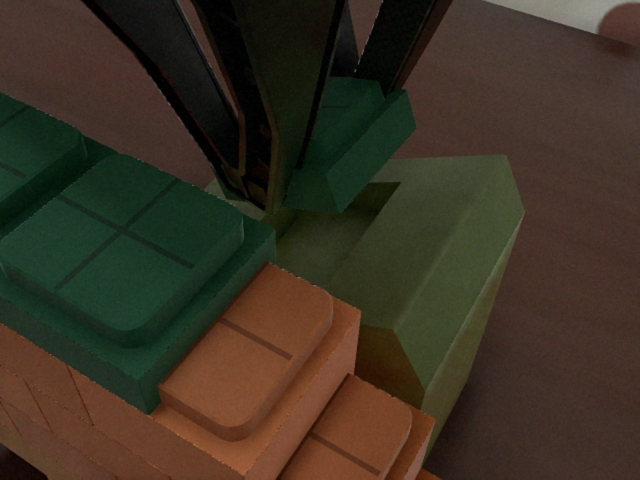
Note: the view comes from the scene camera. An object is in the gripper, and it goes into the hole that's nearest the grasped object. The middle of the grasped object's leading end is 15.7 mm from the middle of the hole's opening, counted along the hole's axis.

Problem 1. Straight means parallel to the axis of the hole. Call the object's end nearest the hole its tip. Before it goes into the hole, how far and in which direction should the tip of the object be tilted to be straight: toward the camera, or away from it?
2.1° toward the camera
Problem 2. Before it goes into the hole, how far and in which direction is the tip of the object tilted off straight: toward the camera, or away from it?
2.1° away from the camera
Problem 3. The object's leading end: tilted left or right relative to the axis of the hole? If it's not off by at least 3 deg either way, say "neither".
Left
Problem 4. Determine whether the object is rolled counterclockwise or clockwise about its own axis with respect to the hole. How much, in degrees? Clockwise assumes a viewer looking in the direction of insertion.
Clockwise, 1.4 deg
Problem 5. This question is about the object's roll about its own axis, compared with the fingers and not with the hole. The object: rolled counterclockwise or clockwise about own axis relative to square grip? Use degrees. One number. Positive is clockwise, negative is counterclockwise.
-9.2
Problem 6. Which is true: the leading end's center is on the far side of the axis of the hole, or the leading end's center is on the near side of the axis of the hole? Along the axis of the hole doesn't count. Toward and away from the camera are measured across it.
Near side
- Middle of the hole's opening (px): [307, 228]
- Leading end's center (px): [321, 163]
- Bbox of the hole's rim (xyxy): [214, 181, 401, 285]
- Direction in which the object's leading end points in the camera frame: [0.31, 0.78, 0.55]
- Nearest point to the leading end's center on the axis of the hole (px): [277, 174]
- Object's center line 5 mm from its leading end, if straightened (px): [311, 144]
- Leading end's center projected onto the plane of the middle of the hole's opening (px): [349, 219]
